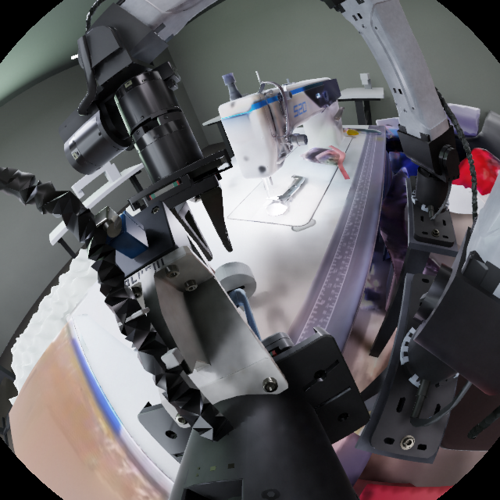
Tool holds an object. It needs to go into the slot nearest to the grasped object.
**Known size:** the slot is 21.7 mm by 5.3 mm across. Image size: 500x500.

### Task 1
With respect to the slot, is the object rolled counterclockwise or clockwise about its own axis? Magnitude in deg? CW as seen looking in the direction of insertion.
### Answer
counterclockwise, 5°
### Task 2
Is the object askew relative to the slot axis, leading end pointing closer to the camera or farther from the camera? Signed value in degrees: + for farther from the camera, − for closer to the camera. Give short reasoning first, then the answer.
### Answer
If it were straight, the object would be seen about 49° from end-on
It's seen about 49° from end-on
Its back end leans 49 - 49 = 0°
Answer: 0
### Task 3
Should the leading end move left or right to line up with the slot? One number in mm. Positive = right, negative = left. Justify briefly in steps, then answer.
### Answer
Leading end at x=235, y=290, slot at x=235, y=290
Gap along the axis ≈ 3.9 mm
Pushed straight in, it lands at x=234, y=288
Its miss has a component of 0.5 px left
Scale that way ≈ 0.89 px/mm
Offset = 0.5 / 0.89 = 0.6 mm
Answer: 0.6
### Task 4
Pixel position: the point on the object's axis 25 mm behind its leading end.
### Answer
x=240, y=308
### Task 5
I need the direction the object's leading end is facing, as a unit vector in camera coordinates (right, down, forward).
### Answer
[-0.24, -0.59, 0.77]
